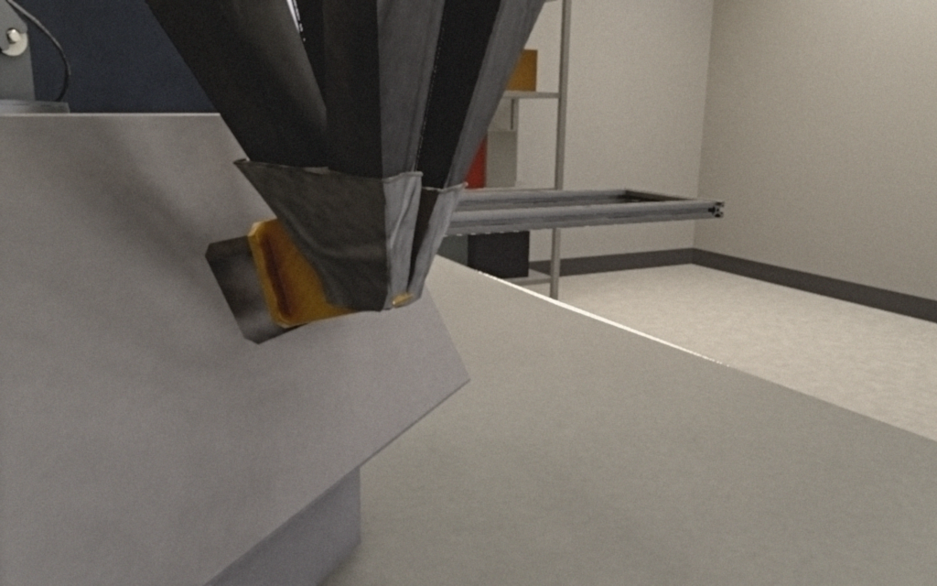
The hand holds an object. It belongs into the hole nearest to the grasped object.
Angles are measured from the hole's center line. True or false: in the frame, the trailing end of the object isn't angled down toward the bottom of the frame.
False
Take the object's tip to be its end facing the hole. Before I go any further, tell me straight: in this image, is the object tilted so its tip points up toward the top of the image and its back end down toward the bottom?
Yes
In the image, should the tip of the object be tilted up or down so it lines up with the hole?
down
